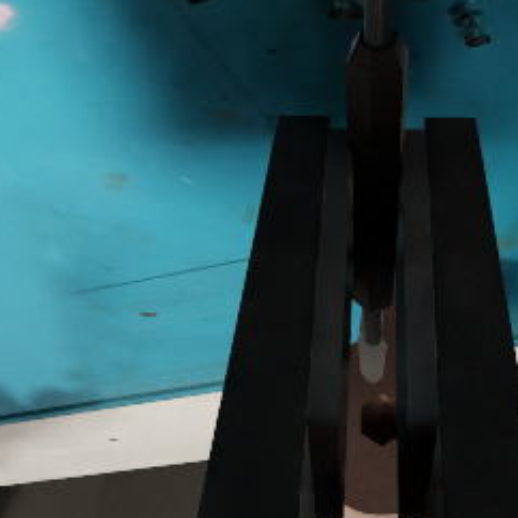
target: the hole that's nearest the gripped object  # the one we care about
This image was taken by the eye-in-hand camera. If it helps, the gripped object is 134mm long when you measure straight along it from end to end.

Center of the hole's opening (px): (382, 419)
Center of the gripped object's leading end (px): (372, 380)
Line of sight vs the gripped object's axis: 24°
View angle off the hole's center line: 18°
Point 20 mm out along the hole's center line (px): (384, 376)
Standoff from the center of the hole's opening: 3 mm
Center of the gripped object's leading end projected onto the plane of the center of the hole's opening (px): (371, 387)
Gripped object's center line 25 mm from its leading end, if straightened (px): (374, 320)
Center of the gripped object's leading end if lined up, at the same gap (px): (382, 413)

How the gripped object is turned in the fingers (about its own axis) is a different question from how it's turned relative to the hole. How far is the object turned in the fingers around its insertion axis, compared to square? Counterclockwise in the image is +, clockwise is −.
-10°

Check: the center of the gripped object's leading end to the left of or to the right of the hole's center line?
Left

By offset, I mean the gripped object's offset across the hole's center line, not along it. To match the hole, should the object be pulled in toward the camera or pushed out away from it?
Pulled in

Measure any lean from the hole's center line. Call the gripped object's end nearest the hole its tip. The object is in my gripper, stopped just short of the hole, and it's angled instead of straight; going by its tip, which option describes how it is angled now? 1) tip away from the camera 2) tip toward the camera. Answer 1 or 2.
2

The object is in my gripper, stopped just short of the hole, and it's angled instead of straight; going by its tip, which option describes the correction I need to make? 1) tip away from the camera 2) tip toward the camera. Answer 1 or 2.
1
